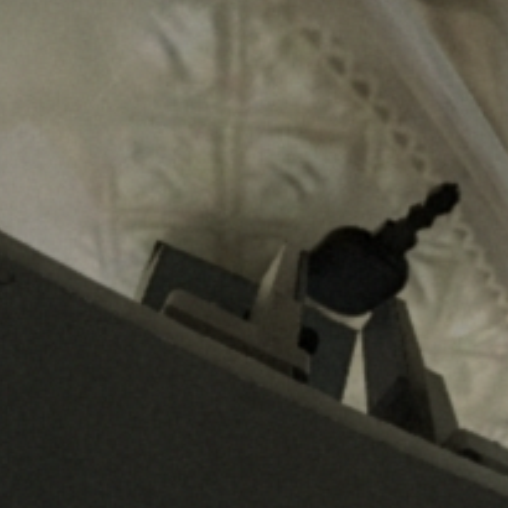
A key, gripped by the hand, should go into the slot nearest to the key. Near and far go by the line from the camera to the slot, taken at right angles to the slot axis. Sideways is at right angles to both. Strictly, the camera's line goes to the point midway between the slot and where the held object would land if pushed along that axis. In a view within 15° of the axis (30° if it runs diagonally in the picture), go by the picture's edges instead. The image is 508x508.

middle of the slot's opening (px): [281, 330]
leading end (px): [321, 297]
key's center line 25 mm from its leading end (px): [362, 264]
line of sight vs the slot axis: 27°
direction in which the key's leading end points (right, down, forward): [-0.45, 0.37, 0.81]
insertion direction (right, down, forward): [-0.44, 0.28, 0.85]
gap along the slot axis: 19.8 mm
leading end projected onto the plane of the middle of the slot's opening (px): [294, 313]
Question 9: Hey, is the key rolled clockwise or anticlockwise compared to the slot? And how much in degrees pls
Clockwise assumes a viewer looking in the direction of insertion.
7° clockwise
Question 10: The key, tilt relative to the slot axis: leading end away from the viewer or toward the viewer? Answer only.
toward
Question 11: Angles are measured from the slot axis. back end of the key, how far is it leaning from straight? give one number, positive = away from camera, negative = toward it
+4°
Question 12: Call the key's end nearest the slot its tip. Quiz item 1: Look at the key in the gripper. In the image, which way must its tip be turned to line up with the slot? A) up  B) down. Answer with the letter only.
A
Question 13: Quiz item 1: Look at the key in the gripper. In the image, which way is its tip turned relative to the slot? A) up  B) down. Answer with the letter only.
B
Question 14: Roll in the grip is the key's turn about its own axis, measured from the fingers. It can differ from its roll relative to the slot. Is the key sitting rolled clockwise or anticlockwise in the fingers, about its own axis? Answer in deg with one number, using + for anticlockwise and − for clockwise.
-1
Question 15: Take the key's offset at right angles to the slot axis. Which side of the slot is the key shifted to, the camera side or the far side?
The far side, 7.6 mm.
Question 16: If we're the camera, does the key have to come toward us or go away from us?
toward us
